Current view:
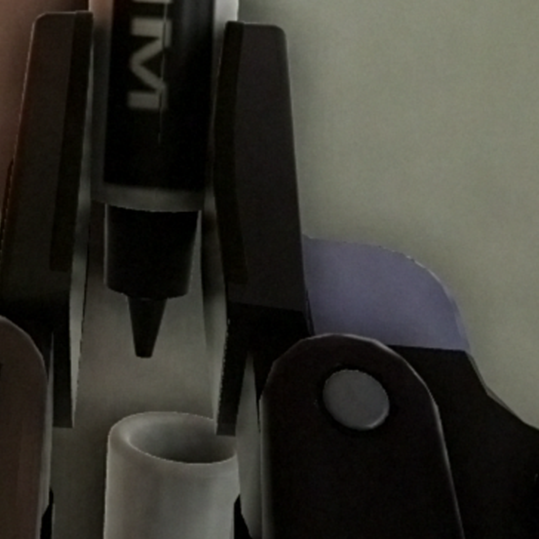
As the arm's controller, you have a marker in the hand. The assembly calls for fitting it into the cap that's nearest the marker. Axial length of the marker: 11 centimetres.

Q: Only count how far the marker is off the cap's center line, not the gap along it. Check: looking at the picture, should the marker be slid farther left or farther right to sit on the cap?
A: Farther right
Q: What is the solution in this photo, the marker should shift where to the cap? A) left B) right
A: B
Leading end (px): [143, 355]
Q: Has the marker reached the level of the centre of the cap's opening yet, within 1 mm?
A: No
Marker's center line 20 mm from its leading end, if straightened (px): [155, 180]
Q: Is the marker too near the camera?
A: No
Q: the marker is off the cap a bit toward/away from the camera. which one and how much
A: away, 1.4 mm
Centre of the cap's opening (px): [181, 437]
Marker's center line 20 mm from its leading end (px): [153, 181]
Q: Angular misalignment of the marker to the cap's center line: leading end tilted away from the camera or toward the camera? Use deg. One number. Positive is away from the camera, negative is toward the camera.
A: 2
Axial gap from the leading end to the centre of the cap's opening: 8.2 mm
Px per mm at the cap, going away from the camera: 3.5
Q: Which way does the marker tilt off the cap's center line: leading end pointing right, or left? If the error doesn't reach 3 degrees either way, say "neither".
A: neither
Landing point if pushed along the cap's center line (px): [138, 427]
